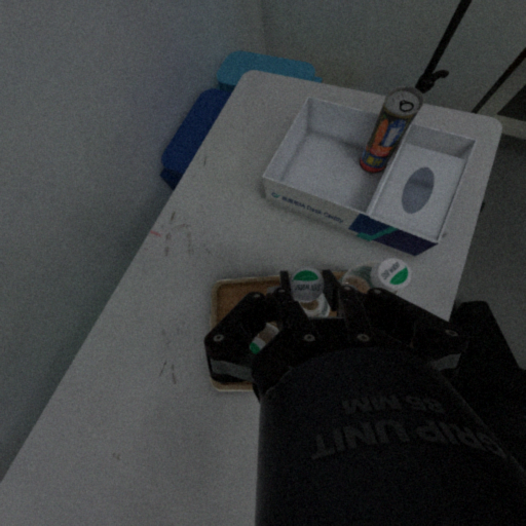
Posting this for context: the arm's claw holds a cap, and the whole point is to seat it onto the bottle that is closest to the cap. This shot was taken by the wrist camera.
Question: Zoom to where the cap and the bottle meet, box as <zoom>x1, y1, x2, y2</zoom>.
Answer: <zoom>250, 230, 360, 340</zoom>
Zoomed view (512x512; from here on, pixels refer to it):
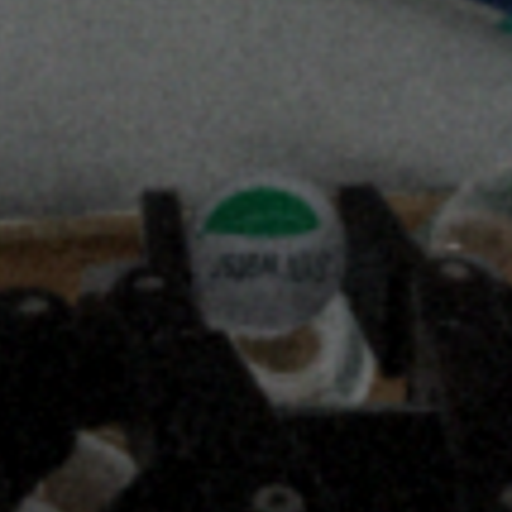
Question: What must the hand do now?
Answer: Tilt the cap's top 4° left, pivoting on its bottom. Shift the cap 6 mm right and 12 mm down in the image. Then slide it straight on.
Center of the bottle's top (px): (282, 322)
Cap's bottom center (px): (256, 258)
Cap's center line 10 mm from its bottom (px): (262, 251)
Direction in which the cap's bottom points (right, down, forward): [0.06, 0.23, 0.97]
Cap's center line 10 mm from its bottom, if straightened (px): (258, 250)
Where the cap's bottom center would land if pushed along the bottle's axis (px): (253, 266)
